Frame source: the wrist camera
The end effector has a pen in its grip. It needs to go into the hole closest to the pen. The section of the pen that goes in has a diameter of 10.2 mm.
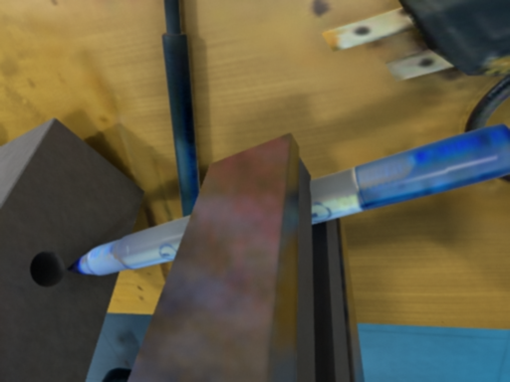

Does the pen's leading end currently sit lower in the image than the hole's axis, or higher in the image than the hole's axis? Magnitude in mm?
2.0 mm lower
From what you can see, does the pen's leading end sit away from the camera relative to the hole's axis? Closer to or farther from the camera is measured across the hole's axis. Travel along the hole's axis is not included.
yes
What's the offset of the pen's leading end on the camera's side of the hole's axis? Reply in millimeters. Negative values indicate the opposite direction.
-5.8
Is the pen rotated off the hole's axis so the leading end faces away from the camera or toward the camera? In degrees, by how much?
1 degree away
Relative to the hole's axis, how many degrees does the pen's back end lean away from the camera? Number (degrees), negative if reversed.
-1
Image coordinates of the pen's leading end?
(67,269)
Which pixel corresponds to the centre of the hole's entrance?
(48,268)
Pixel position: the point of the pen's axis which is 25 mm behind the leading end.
(122,254)
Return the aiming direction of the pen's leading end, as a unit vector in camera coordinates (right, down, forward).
[-0.87, 0.27, 0.42]
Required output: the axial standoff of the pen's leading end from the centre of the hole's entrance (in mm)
0.6
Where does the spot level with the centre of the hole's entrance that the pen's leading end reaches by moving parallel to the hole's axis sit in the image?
(66,270)
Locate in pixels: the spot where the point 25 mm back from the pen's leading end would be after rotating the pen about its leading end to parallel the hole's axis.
(123,254)
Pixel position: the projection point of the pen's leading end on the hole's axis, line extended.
(49,268)
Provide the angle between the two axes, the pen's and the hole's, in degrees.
1
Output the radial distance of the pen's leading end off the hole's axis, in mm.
6.2
